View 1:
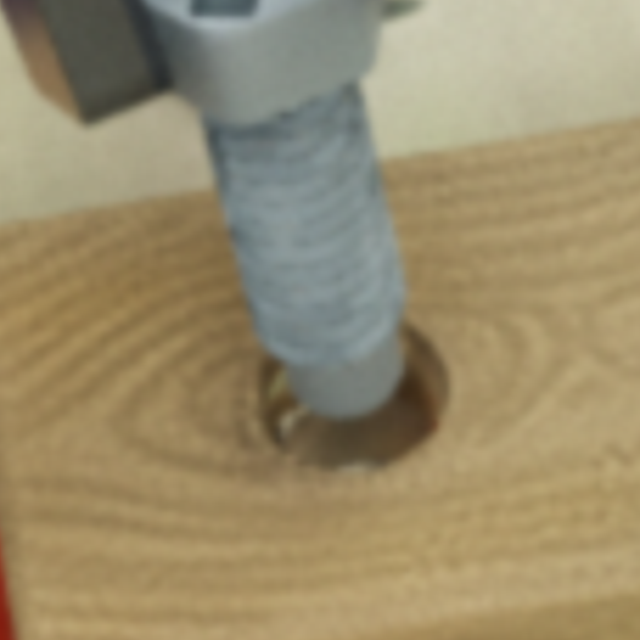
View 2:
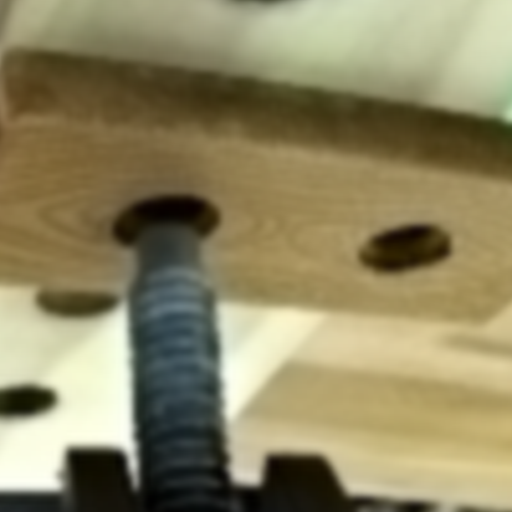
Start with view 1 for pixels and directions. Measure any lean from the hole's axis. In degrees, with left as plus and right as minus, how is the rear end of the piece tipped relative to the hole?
+5°

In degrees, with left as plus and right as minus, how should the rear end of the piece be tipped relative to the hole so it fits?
-5°

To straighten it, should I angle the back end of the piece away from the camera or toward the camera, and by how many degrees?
Toward the camera, 2 degrees

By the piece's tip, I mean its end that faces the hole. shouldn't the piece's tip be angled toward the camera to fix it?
no
